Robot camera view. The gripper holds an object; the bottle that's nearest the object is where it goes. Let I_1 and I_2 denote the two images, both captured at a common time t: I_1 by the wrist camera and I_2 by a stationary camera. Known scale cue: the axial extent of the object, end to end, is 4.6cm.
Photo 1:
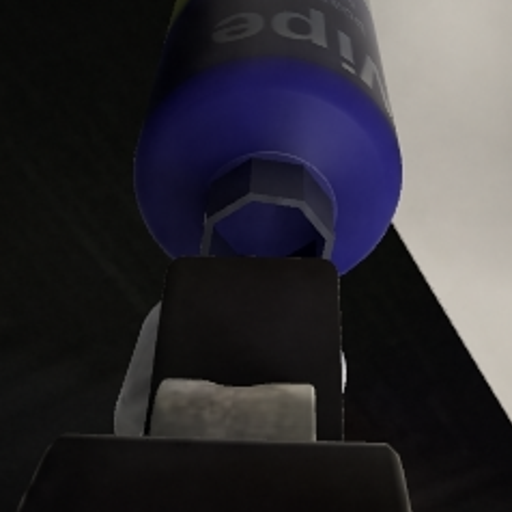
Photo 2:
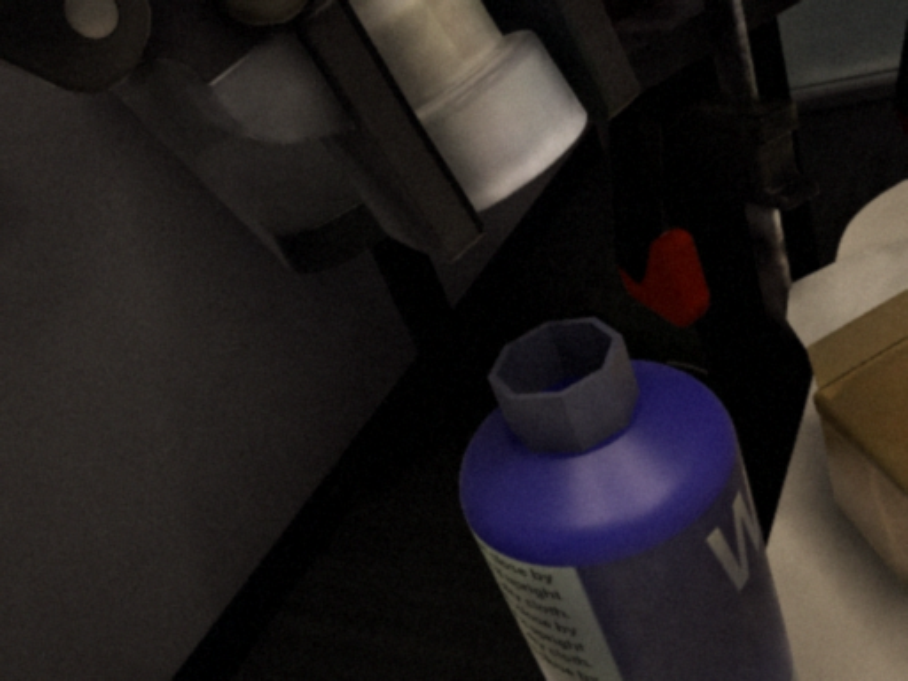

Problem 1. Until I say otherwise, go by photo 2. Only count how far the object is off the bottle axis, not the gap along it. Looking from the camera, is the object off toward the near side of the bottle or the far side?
Far side
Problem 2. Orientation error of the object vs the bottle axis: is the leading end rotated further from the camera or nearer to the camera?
Nearer
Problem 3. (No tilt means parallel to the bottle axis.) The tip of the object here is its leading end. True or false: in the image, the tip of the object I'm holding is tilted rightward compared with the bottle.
True
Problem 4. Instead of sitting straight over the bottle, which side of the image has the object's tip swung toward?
Right
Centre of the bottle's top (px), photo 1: (266, 251)
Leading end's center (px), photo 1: (242, 356)
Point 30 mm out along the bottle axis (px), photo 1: (262, 371)
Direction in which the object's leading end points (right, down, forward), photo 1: [0.18, -0.61, 0.77]
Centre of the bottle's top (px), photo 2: (553, 356)
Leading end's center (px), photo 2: (505, 167)
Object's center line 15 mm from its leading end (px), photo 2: (451, 84)
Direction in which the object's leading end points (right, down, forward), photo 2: [0.56, 0.74, 0.38]
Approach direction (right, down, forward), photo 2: [0.35, 0.80, 0.49]
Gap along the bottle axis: 32.6 mm
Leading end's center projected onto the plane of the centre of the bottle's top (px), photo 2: (566, 336)
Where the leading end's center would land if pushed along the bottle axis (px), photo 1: (249, 226)
